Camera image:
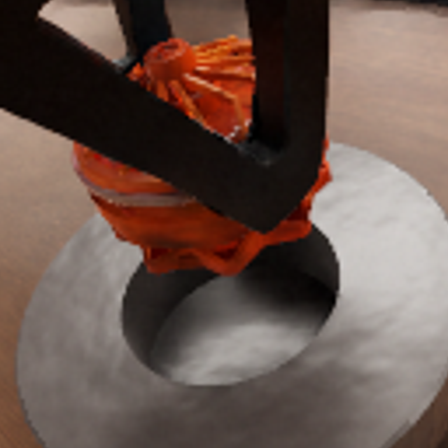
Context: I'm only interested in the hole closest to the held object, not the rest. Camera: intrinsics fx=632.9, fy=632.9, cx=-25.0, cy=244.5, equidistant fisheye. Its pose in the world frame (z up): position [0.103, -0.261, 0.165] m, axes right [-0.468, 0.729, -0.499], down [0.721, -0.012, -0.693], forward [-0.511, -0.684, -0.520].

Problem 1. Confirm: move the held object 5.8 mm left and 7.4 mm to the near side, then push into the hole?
Yes. It's already straight, so go ahead.
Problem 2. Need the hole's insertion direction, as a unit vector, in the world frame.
[0.00, 0.00, -1.00]
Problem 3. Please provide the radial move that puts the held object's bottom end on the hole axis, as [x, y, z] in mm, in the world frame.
[9.3, -1.6, 0.0]
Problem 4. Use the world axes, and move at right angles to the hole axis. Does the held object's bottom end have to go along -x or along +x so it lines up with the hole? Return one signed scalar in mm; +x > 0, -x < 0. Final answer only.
9.3
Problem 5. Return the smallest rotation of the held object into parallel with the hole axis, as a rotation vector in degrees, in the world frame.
[1, 1, 0]
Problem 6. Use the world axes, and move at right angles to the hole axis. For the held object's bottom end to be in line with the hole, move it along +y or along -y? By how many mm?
1.6 mm -y
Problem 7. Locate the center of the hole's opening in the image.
(227, 286)
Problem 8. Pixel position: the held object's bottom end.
(220, 195)
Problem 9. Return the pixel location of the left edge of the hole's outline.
(121, 325)
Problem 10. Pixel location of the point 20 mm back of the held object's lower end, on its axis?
(193, 120)
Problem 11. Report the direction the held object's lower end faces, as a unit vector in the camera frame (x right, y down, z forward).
[0.48, 0.71, 0.52]
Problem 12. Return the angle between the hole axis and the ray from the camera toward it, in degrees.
44
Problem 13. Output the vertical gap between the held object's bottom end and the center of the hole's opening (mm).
19.3
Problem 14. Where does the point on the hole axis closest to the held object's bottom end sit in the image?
(203, 226)
